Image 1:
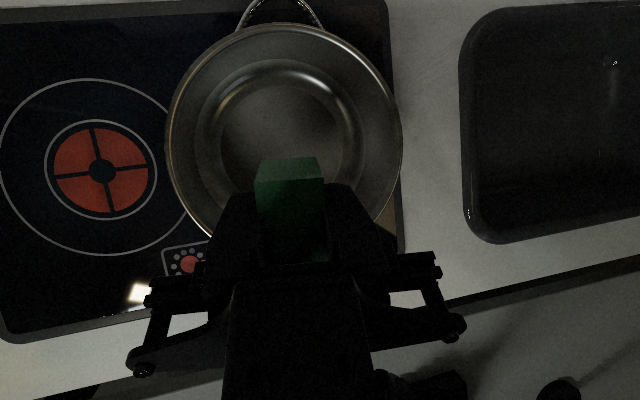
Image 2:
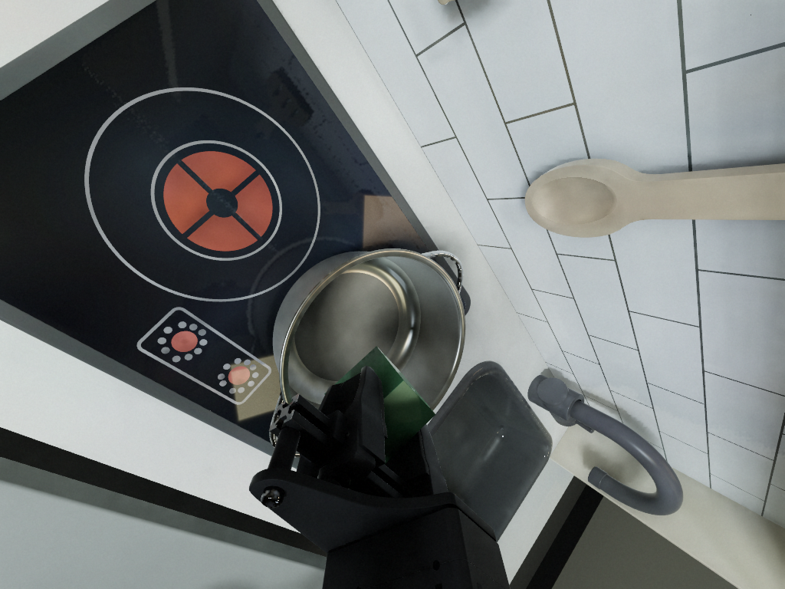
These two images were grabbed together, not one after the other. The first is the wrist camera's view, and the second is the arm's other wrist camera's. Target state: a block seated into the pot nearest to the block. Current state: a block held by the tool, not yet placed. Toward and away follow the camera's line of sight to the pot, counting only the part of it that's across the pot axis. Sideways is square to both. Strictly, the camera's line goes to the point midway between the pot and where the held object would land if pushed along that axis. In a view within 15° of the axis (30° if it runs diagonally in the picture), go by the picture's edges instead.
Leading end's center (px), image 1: (292,193)
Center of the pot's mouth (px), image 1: (292,151)
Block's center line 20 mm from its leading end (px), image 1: (292,208)
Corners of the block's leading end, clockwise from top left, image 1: (261,160), (315,156), (319,224), (269,228)
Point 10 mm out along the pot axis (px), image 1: (295,151)
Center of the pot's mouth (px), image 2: (388,354)
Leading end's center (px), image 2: (365,384)
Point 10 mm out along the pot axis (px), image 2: (398,361)
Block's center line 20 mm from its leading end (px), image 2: (377,404)
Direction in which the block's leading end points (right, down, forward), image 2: [-0.35, -0.23, 0.91]
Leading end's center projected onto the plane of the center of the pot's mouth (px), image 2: (360,379)
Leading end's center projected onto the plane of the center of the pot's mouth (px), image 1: (290,191)
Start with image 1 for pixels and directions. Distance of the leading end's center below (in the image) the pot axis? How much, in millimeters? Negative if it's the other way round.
+20.9
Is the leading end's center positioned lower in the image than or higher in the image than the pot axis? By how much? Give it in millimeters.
20.9 mm lower
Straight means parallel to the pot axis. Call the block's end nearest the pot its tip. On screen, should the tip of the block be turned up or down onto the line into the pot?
down
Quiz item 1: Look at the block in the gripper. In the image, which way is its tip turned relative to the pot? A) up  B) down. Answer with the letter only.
A
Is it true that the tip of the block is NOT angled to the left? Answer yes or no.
yes
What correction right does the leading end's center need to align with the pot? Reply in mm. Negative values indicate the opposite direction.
+1.5
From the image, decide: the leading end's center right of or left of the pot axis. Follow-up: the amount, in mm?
1.5 mm left
